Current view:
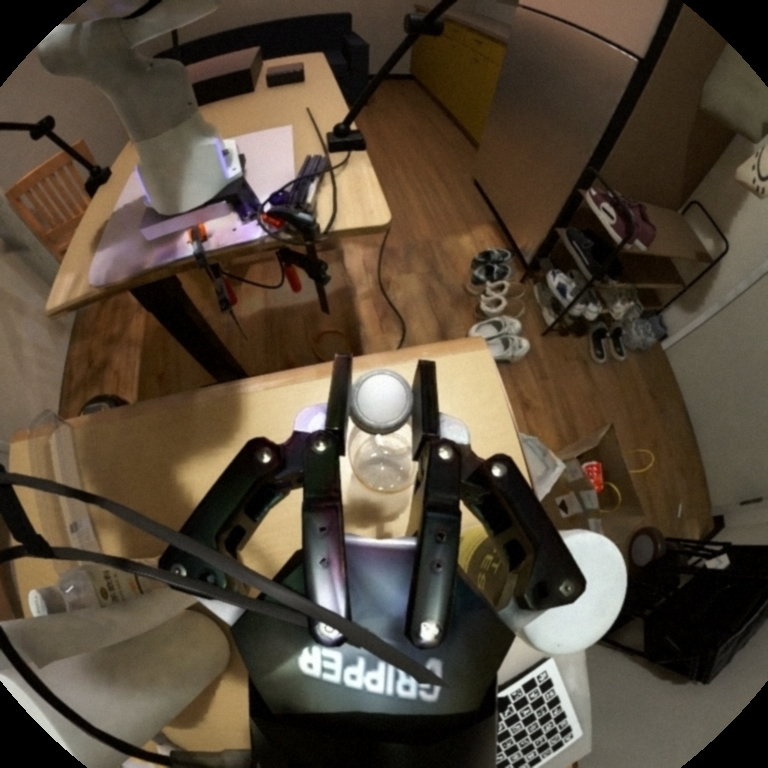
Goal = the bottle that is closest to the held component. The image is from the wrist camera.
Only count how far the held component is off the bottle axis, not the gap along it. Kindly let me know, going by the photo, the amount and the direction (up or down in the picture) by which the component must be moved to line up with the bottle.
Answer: Down, 2 mm
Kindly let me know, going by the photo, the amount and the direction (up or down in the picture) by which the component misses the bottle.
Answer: Up, 2 mm
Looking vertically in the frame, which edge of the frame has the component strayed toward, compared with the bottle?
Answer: The top edge
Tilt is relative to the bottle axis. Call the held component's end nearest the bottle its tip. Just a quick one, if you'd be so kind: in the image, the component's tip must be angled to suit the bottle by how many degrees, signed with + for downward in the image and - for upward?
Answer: +8°
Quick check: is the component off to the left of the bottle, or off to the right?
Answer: It's off to the left.
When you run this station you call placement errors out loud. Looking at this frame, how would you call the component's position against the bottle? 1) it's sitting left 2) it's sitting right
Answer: 1
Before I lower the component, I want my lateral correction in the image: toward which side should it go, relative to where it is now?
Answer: The right.
